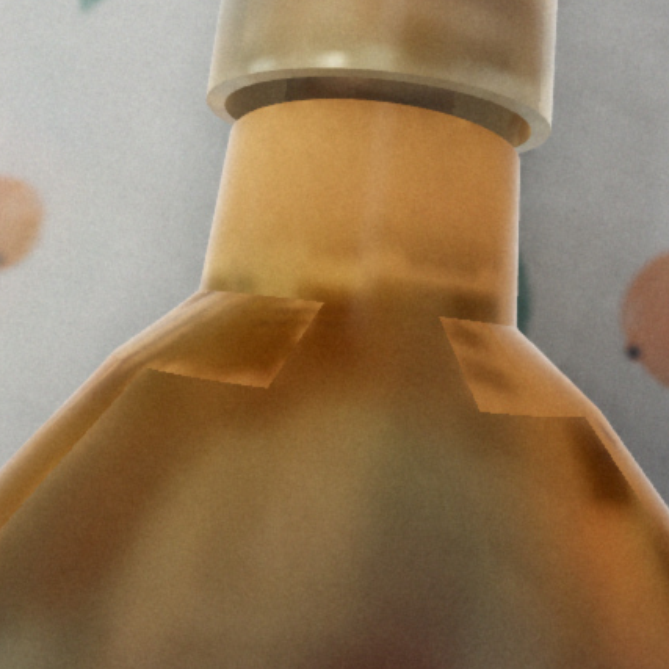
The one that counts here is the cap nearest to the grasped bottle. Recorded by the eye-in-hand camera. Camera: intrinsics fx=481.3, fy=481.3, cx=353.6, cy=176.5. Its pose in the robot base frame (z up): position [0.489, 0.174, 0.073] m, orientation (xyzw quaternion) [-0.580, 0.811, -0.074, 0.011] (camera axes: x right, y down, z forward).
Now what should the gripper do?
Swing the grasped bottle's rear end 8° away from the camera, pivoting on its leading end. Move the grasped bottle 1.9 mm toward the camera. Then guide it straight in.
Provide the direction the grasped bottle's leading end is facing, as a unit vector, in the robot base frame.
[0.89, -0.44, -0.14]
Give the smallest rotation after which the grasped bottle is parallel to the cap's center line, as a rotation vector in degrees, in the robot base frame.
[-3, -7, 1]
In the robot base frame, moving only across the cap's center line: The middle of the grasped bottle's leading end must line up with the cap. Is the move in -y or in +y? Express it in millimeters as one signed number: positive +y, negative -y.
+0.2
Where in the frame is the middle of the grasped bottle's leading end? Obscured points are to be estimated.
x=372, y=161
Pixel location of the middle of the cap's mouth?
x=375, y=129
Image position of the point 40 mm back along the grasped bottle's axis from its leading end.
x=331, y=530
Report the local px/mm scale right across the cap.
8.2
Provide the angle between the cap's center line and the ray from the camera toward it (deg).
76°
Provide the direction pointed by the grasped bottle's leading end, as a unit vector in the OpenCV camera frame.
[0.11, -0.95, 0.28]
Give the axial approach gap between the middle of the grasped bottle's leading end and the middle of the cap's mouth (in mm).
3.6 mm
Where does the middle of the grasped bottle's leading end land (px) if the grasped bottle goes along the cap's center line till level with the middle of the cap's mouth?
x=375, y=133
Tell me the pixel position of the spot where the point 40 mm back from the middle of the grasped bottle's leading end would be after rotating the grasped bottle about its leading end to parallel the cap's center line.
x=337, y=506
